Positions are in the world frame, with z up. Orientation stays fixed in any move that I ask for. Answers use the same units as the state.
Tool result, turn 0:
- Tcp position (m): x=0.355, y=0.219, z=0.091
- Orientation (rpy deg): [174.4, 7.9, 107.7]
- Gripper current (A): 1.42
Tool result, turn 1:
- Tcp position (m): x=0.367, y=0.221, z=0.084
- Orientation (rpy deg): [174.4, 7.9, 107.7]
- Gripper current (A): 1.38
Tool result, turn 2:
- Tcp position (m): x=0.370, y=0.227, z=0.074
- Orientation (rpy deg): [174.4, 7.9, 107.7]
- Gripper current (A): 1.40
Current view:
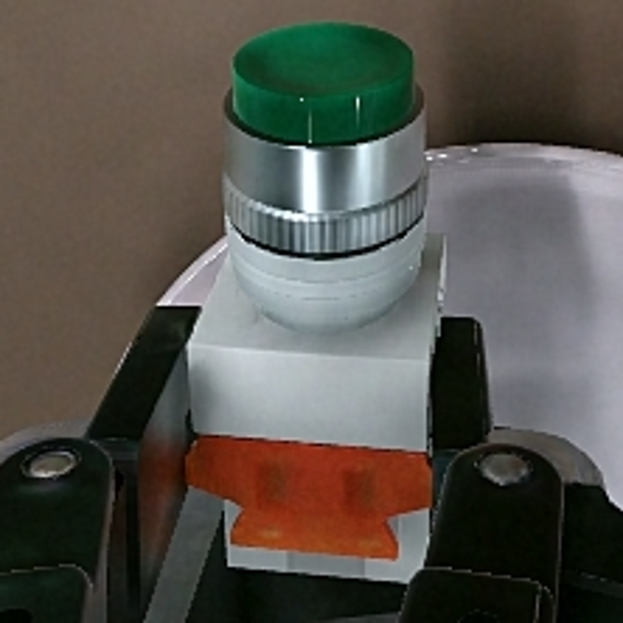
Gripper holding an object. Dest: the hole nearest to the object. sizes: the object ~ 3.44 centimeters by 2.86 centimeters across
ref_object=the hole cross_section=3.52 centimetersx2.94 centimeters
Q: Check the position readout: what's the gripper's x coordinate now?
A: 0.370
